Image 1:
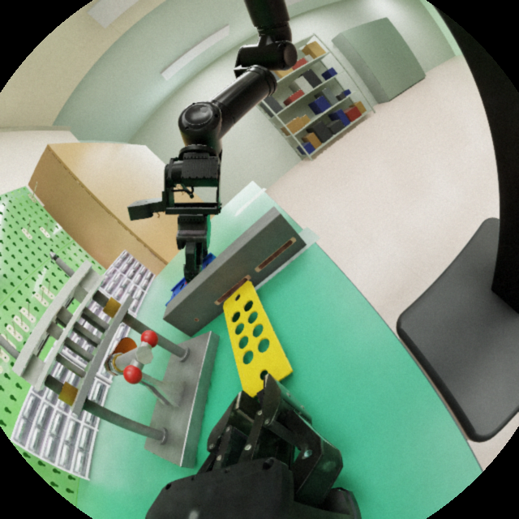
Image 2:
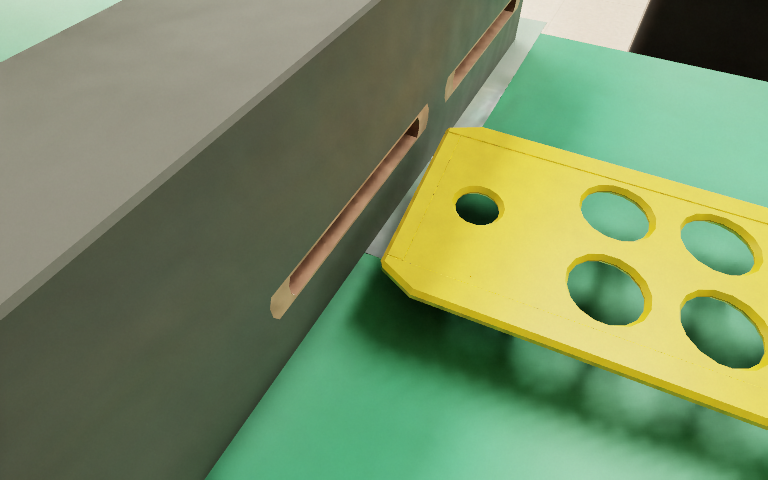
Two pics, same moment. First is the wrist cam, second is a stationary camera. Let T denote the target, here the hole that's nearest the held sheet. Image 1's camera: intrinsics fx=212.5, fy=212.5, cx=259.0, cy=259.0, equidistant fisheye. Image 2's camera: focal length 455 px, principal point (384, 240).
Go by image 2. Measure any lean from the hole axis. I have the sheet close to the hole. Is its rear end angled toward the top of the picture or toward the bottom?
Top
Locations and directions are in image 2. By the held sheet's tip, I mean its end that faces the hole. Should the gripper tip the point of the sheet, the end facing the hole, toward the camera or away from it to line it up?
Away from it
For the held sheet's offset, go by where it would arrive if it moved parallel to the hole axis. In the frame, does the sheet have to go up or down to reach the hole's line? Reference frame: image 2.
It has to go down in the frame.
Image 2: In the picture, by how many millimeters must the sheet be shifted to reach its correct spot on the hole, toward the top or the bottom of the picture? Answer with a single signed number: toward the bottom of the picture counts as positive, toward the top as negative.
+5.3 mm
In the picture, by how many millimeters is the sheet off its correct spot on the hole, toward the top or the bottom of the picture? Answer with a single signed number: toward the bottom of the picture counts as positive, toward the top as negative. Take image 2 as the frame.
-5.3 mm
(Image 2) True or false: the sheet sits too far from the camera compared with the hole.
True
